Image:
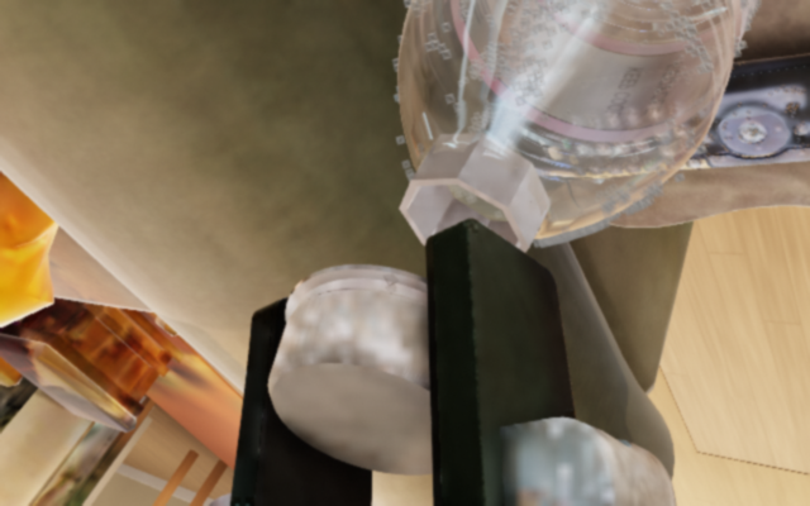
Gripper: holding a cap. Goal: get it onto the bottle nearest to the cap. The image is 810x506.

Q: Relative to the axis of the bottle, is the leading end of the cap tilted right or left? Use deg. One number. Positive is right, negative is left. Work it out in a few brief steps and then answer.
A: Leading end at (390, 335)
10 mm back along its center line: (371, 396)
If it were straight, that would be at (356, 395)
The difference has a component of 13.7 px right
At about 7.56 px/mm, that's 13.7 / 7.56 = 1.8 mm
Its tail end leans asin(1.8 / 10) = 10° that way, so its leading end points left
So: -10

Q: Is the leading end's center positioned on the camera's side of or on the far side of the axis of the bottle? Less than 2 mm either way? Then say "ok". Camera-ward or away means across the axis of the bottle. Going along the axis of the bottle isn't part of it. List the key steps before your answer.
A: Leading end at (390, 335), bottle at (462, 227)
Gap along the axis ≈ 30.7 mm
Pushed straight on, it lands at (478, 183)
Its miss has a component of 45.7 px towards the camera
Scale that way ≈ 3.49 px/mm
Offset = 45.7 / 3.49 = 13.1 mm
So: camera's side

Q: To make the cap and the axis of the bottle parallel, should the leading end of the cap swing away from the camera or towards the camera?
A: towards

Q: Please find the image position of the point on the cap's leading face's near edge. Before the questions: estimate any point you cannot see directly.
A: (421, 273)

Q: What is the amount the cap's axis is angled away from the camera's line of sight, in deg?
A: 56 degrees

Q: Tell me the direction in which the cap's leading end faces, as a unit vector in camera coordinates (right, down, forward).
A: [0.24, -0.72, 0.65]
